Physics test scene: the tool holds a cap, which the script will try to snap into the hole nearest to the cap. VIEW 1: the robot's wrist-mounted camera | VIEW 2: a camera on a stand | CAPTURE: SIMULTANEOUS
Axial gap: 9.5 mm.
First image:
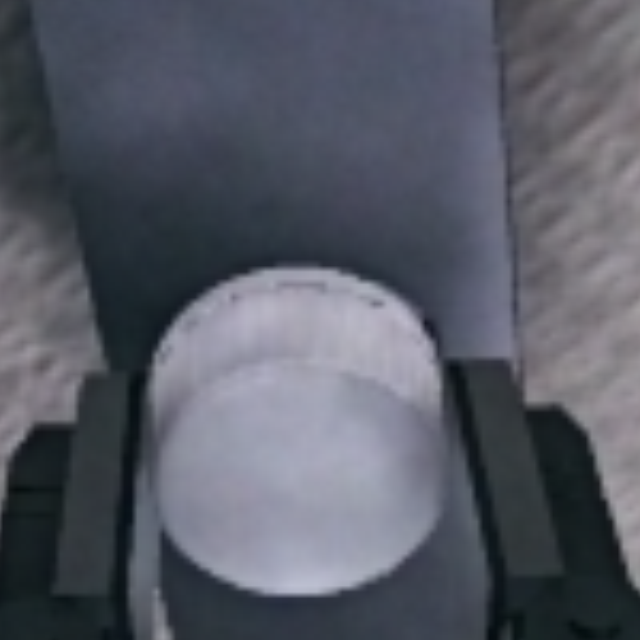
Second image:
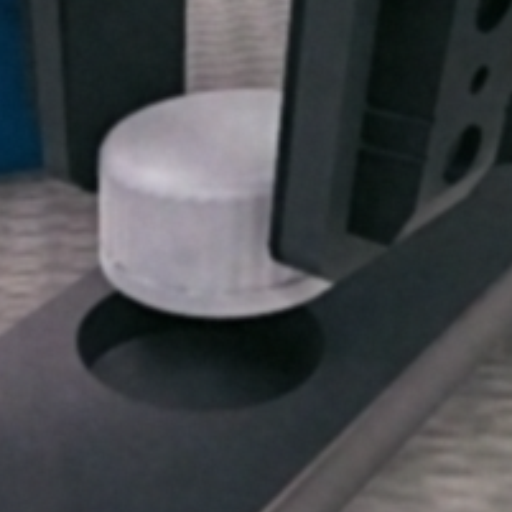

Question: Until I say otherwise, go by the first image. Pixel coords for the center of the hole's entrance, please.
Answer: x=311, y=390
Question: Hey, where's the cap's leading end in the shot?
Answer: x=295, y=388
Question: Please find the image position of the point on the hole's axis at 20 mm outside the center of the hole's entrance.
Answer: x=320, y=495
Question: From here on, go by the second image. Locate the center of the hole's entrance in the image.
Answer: x=195, y=336
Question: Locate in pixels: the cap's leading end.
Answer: x=219, y=253
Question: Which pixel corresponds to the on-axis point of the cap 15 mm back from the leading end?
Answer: x=222, y=155
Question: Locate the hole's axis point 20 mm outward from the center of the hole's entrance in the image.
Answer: x=199, y=212
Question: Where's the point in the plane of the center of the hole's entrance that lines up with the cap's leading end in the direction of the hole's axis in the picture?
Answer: x=216, y=308
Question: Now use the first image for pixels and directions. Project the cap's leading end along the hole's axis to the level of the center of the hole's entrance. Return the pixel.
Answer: x=291, y=341
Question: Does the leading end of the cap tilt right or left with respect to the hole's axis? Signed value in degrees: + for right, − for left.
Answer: 0.6
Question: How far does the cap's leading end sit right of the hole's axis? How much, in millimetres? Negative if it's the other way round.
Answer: -1.9
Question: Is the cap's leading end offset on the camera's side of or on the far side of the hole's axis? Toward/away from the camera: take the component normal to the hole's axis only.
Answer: Camera's side
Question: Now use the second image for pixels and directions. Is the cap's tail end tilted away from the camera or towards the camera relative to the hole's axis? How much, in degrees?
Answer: Away, 0.3 deg
